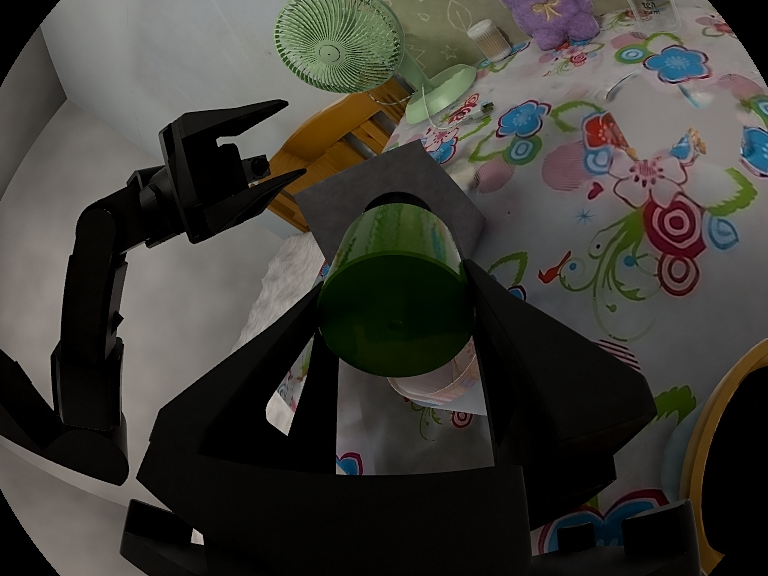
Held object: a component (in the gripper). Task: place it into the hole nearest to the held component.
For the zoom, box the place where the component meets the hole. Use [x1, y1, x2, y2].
[260, 120, 510, 370]
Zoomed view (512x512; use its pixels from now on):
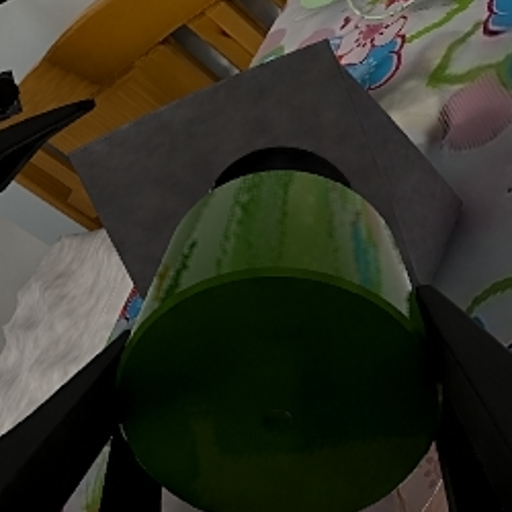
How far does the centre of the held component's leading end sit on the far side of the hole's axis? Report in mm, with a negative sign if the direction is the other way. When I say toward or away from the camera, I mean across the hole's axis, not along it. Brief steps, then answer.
Leading end at (283, 286), hole at (282, 225)
Gap along the axis ≈ 71.3 mm
Pushed straight in, it lands at (284, 205)
Its miss has a component of 19.8 px nearer to the camera
Scale that way ≈ 2.94 px/mm
Offset = 19.8 / 2.94 = 6.7 mm
Answer: -6.7
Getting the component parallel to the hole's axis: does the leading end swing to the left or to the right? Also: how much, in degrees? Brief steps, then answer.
Leading end at (283, 286)
30 mm back along its center line: (279, 365)
If it were straight, that would be at (281, 351)
The difference has a component of 1.6 px to the left
At about 5.79 px/mm, that's 1.6 / 5.79 = 0.3 mm
Its tail end leans asin(0.3 / 30) = 1° that way, so its leading end points to the right
Answer: left, 1°
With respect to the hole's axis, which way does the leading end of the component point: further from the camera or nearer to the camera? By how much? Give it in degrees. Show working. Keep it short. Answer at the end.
If it were straight, the component would be seen about 22° from end-on
It's seen about 27° from end-on
Its tail end leans 27 - 22 = 5° further from the camera, so its leading end points nearer to the camera
Answer: nearer, 5°
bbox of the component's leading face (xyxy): [164, 171, 402, 383]
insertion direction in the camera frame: [0.05, -0.46, 0.89]
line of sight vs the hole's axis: 16°
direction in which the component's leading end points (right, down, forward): [0.06, -0.54, 0.84]
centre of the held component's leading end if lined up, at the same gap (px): (279, 314)
